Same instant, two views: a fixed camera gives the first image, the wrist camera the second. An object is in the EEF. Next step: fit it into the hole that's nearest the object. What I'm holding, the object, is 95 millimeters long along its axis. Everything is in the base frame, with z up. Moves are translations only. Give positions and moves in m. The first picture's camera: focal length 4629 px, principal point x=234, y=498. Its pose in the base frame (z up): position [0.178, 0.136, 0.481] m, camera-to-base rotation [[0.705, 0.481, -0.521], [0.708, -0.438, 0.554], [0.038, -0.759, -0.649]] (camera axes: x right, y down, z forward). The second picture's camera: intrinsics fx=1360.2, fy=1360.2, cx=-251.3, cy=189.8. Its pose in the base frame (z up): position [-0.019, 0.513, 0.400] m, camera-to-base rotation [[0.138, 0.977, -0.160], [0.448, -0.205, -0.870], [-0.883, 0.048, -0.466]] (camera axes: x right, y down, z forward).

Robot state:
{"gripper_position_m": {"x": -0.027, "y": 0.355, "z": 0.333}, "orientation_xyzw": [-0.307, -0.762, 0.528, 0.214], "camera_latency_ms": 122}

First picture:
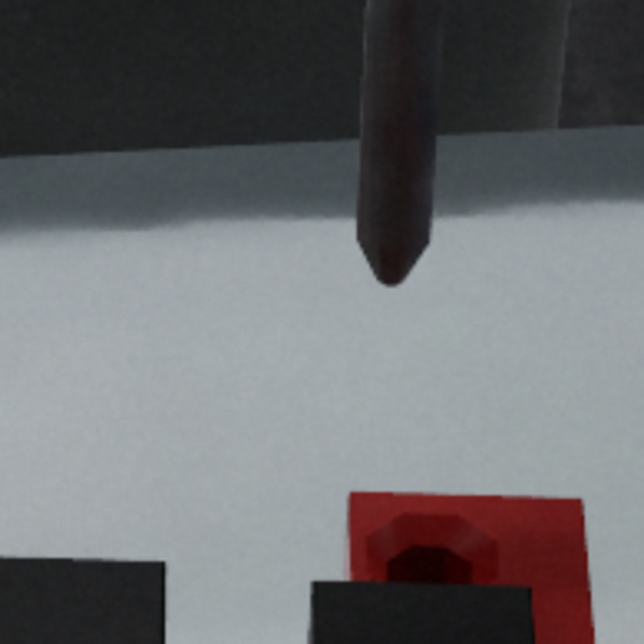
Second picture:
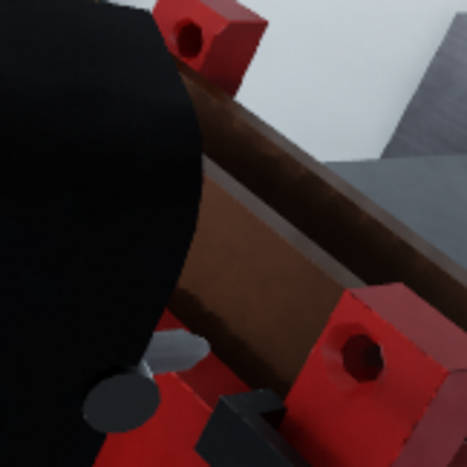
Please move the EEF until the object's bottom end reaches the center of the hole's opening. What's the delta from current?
{"x": 0.005, "y": 0.002, "z": -0.028}
